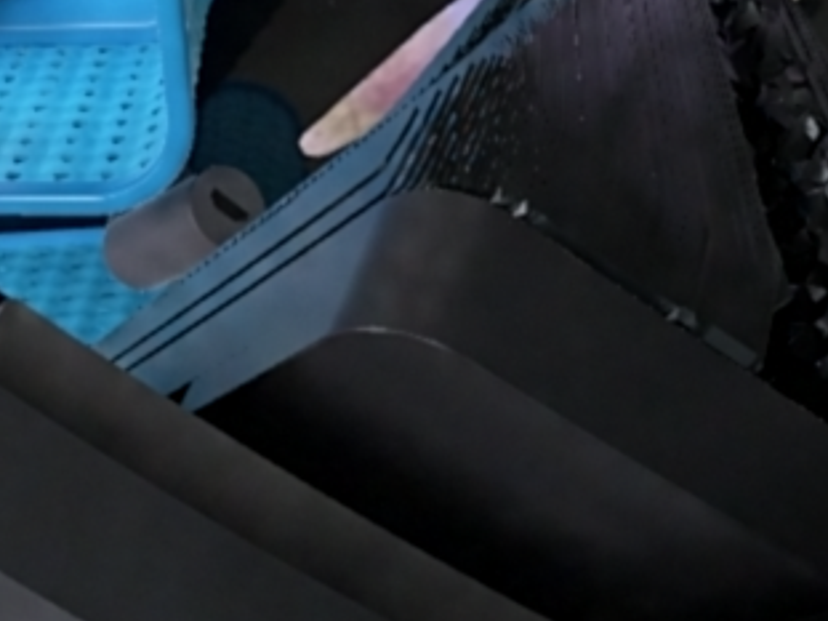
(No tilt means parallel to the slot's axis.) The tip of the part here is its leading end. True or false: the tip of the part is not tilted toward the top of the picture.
True
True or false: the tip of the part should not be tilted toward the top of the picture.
False
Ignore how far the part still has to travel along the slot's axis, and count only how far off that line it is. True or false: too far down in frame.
False
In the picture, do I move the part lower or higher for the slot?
Move it lower in the picture.
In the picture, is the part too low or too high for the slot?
It's too high in the picture.
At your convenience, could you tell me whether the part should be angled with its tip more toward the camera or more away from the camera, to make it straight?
Toward
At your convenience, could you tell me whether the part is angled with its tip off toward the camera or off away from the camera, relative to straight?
Away
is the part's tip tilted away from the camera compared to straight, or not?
yes
